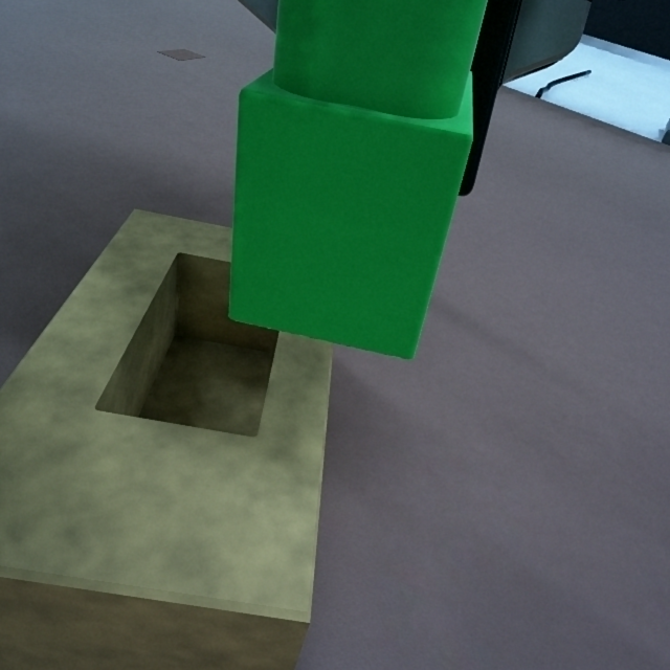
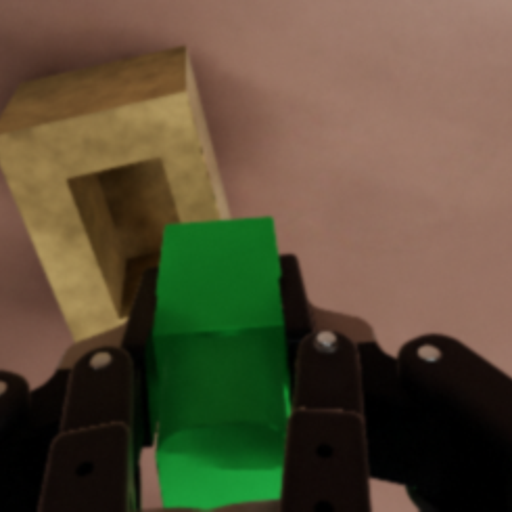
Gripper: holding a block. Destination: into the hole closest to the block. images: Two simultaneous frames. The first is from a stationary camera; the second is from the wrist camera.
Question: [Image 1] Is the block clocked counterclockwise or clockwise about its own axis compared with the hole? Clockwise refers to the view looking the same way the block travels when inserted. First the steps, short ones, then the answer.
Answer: Across its leading end, its midline runs from (277, 241) to (425, 272)
Matched to the hole, that would run from (275, 245) to (425, 267)
So it's rolled about 8° clockwise
Final answer: clockwise
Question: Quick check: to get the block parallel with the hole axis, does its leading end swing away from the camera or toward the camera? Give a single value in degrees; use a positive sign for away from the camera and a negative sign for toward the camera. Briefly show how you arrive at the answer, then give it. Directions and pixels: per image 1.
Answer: If it were straight, the block would be seen about 61° from end-on
It's seen about 63° from end-on
Its back end leans 63 - 61 = 2° away from the camera, so its leading end points toward the camera
Final answer: 2
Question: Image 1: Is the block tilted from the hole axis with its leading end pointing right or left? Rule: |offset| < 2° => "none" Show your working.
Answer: Leading end at (350, 256)
30 mm back along its center line: (376, 108)
If it were straight, that would be at (385, 111)
The difference has a component of 8.9 px left
At about 5.59 px/mm, that's 8.9 / 5.59 = 1.6 mm
Its back end leans asin(1.6 / 30) = 3° that way, so its leading end points right
Final answer: right
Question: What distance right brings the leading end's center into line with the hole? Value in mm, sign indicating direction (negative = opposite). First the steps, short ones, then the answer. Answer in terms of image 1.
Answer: Leading end at (350, 256), hole at (210, 329)
Gap along the axis ≈ 29.5 mm
Pushed straight in, it lands at (324, 364)
Its miss has a component of 118.2 px right
Scale that way ≈ 4.24 px/mm
Offset = 118.2 / 4.24 = 27.9 mm
Final answer: -27.9
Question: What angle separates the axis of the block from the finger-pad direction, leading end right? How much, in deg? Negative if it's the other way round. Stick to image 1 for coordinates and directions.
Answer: 0
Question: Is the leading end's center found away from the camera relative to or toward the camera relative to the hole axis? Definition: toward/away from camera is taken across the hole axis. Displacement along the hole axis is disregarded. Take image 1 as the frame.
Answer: toward
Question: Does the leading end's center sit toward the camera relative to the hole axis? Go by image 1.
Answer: yes
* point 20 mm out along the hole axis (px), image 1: (217, 257)
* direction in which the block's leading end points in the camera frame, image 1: [-0.14, 0.81, 0.57]
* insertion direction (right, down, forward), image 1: [-0.19, 0.78, 0.59]
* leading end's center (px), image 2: (226, 304)
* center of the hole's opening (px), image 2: (138, 242)
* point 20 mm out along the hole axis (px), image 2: (134, 288)
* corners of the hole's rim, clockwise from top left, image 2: (65, 178), (160, 156), (203, 299), (119, 319)
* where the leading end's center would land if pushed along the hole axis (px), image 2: (220, 236)
